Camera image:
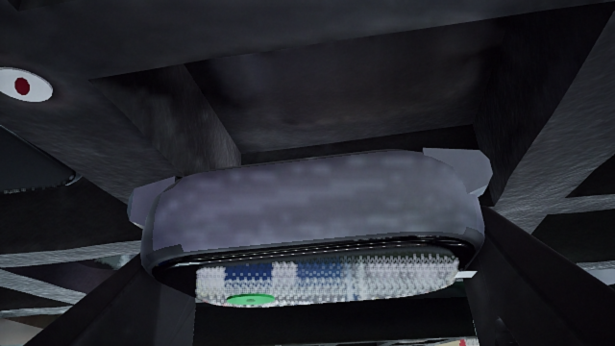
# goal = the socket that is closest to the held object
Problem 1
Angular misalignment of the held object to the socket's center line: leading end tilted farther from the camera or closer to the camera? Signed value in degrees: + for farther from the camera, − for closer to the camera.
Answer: 0.3

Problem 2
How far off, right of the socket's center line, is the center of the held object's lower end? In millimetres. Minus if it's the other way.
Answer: -7.3

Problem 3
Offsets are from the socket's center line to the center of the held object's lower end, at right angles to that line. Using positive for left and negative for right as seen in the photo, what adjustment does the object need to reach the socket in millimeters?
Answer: -7.3 mm
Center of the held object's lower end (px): [312, 196]
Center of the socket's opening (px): [354, 161]
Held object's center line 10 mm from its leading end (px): [316, 256]
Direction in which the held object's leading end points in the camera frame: [-0.04, -0.90, 0.44]
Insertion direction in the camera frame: [-0.05, -0.90, 0.43]

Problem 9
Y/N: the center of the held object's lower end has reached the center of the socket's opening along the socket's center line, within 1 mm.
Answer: No
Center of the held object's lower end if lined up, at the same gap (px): [358, 194]
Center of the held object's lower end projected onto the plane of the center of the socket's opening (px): [310, 162]
